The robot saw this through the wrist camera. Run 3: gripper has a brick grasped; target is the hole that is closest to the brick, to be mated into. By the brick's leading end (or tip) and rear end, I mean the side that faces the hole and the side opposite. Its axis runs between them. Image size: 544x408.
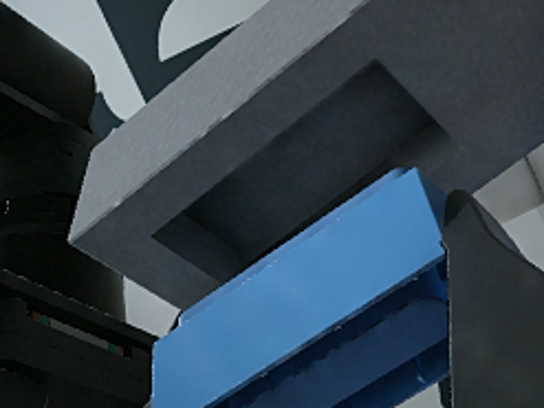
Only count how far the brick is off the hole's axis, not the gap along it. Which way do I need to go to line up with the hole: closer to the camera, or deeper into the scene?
Closer to the camera.

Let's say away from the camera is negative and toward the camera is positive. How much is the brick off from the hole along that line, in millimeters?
-4 mm

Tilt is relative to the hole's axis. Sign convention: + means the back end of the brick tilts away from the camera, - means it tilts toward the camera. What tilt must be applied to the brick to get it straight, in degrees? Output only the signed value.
-6

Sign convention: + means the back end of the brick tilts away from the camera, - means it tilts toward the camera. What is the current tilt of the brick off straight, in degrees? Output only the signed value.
+6

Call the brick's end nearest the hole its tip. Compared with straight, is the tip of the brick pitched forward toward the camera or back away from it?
The tip is pitched forward toward the camera.
